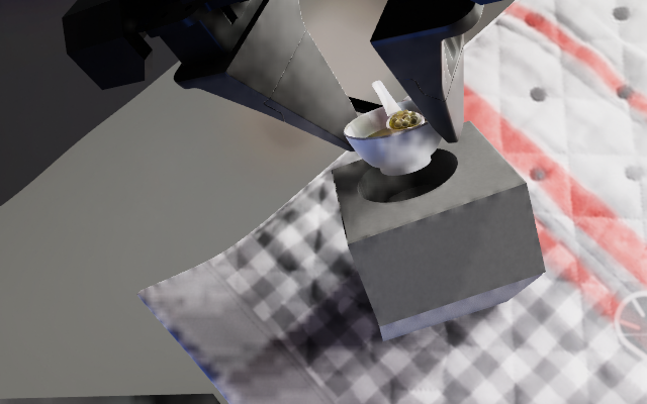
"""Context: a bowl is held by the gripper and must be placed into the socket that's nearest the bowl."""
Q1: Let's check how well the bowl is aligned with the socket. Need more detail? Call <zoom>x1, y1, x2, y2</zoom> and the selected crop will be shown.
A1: <zoom>340, 40, 560, 260</zoom>
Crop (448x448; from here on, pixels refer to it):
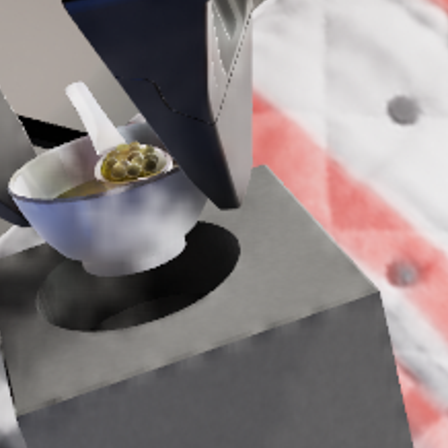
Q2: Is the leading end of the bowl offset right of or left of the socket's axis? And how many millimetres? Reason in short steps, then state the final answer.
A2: Leading end at (134, 253), socket at (135, 273)
Gap along the axis ≈ 3.0 mm
Pushed straight in, it lands at (138, 266)
Its miss has a component of 4.2 px right
Scale that way ≈ 5.09 px/mm
Offset = 4.2 / 5.09 = 0.8 mm
So: 0.8 mm right
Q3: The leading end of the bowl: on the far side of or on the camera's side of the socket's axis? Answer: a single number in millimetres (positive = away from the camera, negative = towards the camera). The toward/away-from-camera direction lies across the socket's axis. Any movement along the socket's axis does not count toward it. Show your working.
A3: Leading end at (134, 253), socket at (135, 273)
Gap along the axis ≈ 3.0 mm
Pushed straight in, it lands at (138, 266)
Its miss has a component of 5.2 px away from the camera
Scale that way ≈ 2.26 px/mm
Offset = 5.2 / 2.26 = 2.3 mm
So: 2.3
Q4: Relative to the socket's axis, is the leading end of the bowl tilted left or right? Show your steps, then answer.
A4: Leading end at (134, 253)
20 mm back along its center line: (110, 158)
If it were straight, that would be at (105, 163)
The difference has a component of 6.0 px right
At about 5.28 px/mm, that's 6.0 / 5.28 = 1.1 mm
Its rear end leans asin(1.1 / 20) = 3° that way, so its leading end points left
So: Left
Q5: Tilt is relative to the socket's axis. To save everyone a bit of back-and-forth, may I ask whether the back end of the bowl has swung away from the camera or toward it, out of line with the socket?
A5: Away
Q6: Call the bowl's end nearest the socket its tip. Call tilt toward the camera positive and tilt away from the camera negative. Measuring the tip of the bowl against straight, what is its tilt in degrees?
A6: +5°
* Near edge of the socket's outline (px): (151, 321)
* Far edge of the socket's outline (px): (122, 231)
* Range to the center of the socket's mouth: 24.1 cm
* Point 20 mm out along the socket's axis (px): (107, 183)
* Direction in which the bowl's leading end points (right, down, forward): [0.28, 0.88, 0.38]
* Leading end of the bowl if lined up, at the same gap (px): (131, 259)
